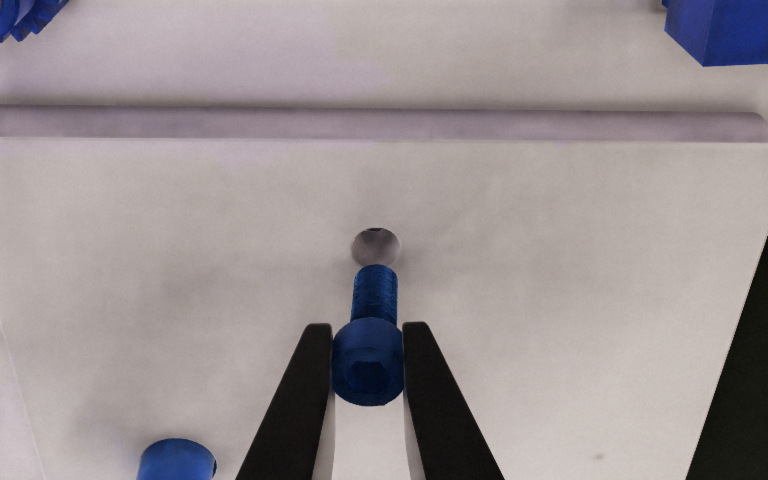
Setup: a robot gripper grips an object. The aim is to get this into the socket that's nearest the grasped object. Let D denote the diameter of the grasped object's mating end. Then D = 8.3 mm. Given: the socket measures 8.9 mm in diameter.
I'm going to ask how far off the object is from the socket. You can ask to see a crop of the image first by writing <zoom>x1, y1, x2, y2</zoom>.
<zoom>280, 210, 480, 410</zoom>
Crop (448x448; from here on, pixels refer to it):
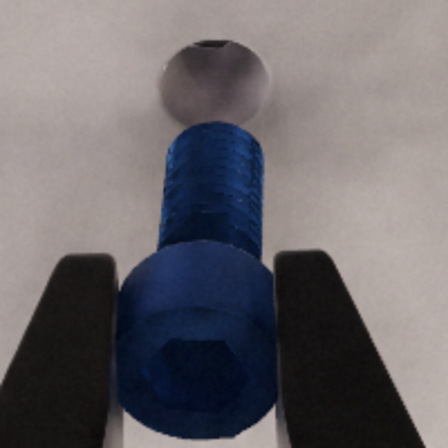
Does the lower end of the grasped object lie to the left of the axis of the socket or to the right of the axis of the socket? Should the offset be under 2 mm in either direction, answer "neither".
neither
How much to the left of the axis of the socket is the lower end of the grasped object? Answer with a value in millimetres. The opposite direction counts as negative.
0
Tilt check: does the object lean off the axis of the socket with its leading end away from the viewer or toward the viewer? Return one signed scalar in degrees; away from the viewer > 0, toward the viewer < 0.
2
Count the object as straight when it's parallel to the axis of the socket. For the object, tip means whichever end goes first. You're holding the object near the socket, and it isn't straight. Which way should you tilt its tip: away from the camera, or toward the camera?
toward
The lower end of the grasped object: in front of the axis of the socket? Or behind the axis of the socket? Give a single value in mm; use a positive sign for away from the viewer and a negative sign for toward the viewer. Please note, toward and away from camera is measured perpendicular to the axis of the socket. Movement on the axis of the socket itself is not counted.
4
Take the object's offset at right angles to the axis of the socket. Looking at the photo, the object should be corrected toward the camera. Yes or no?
Yes
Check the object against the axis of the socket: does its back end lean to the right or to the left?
Left
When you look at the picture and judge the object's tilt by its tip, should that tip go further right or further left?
The tip should go further left.
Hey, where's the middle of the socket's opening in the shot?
(214, 87)
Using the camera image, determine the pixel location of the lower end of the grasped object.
(215, 159)
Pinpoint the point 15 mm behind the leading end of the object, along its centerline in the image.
(206, 266)
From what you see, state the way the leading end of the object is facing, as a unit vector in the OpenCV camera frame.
[0.04, -0.51, 0.86]
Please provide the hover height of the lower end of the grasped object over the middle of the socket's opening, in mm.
4
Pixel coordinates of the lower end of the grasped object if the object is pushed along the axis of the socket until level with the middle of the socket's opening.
(213, 129)
